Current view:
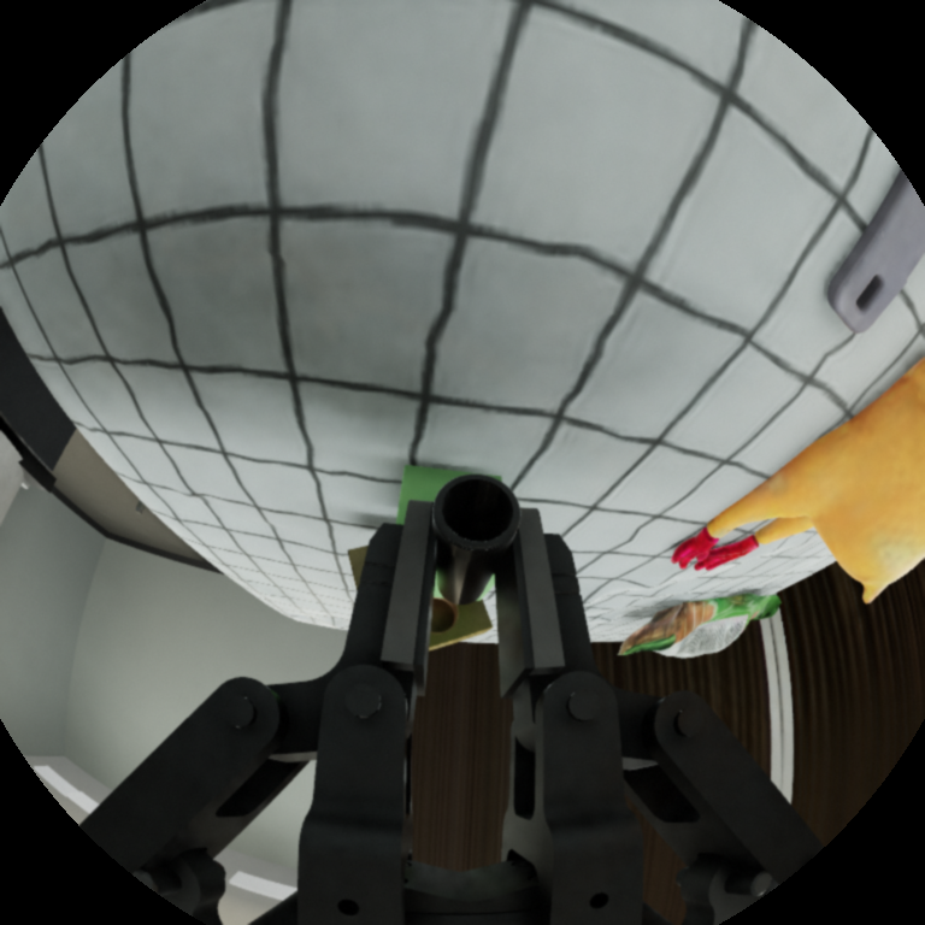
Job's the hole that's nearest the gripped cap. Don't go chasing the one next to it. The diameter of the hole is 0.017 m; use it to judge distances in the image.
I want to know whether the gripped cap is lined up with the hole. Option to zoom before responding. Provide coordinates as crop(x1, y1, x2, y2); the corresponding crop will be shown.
crop(400, 470, 570, 640)
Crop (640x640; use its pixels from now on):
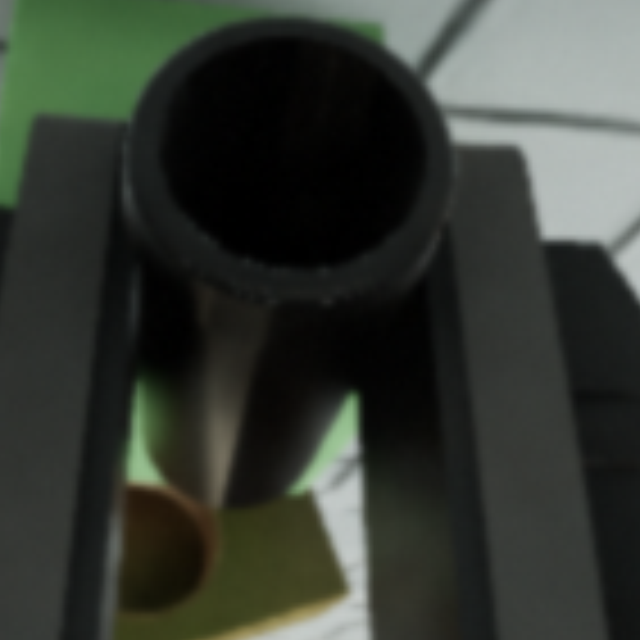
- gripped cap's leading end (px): [230, 425]
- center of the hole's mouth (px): [139, 538]
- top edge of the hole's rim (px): [140, 464]
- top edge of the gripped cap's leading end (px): [230, 343]
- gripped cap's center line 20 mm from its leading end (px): [252, 329]
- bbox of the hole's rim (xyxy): [61, 464, 216, 613]
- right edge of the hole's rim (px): [216, 541]
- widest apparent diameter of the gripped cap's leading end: 180 px
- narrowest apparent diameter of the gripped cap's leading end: 167 px
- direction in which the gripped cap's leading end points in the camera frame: [-0.07, 0.60, 0.80]

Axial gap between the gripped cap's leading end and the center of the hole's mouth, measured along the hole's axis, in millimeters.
Hard to tell when looking along the axis: roughly 37 to 53 mm. A look from the side would settle it.
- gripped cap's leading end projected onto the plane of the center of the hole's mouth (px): [169, 544]

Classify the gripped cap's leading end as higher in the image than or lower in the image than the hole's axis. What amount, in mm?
1 mm lower

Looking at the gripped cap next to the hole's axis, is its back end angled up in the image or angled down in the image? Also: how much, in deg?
2° up

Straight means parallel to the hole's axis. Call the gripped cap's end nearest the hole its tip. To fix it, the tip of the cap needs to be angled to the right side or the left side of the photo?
It needs to be angled to the left side.

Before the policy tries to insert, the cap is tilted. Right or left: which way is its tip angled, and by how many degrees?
Right, 4 degrees

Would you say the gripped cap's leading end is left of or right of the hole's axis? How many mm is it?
3 mm right

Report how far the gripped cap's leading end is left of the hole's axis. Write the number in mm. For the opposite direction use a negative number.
-3
